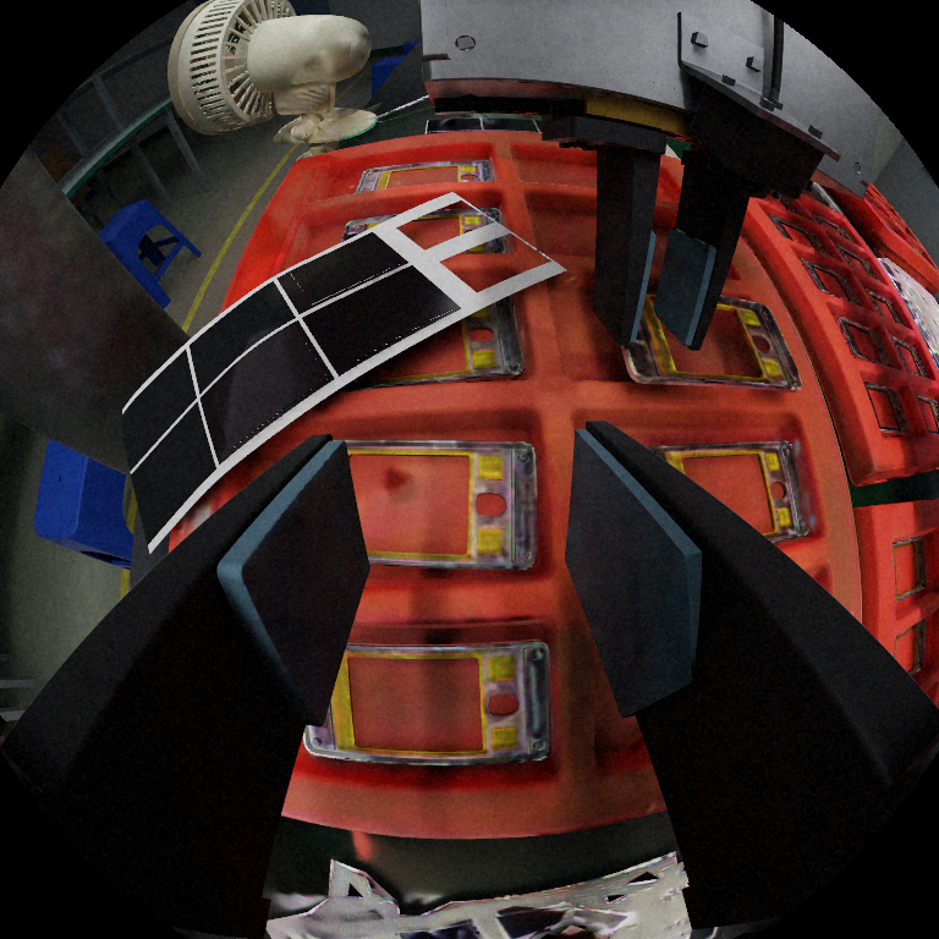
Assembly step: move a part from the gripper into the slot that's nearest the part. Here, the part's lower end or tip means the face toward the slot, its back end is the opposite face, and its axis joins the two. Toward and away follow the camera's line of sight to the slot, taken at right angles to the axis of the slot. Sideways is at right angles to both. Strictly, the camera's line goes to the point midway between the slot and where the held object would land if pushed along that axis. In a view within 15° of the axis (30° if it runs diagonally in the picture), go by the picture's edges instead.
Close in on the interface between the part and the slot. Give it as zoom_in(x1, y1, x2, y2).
zoom_in(409, 100, 939, 630)
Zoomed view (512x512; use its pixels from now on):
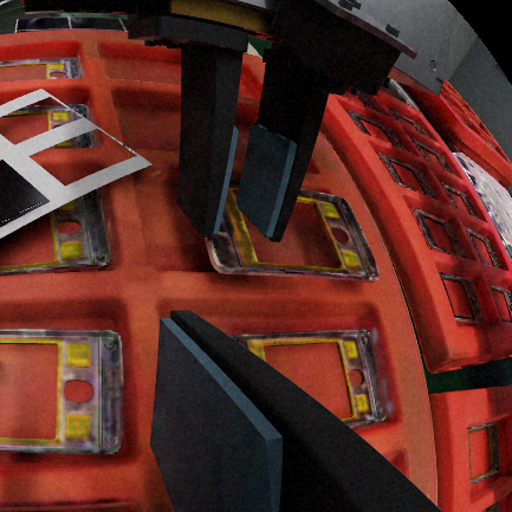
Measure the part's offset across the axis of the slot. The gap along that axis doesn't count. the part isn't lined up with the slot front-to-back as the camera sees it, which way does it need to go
back, away from the camera
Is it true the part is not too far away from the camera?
Yes
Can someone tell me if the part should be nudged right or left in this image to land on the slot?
It should be nudged left.
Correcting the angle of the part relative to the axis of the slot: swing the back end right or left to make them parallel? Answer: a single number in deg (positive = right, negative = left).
-0.3
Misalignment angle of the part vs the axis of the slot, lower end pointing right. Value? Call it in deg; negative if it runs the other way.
-0.3
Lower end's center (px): (292, 231)
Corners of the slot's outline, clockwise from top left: (129, 163), (327, 187), (368, 281), (153, 273)
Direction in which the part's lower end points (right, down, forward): [0.01, 0.29, 0.96]
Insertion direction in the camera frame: [0.02, 0.30, 0.96]
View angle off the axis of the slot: 49.5°
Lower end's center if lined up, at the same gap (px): (274, 200)
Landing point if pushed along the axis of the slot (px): (277, 248)
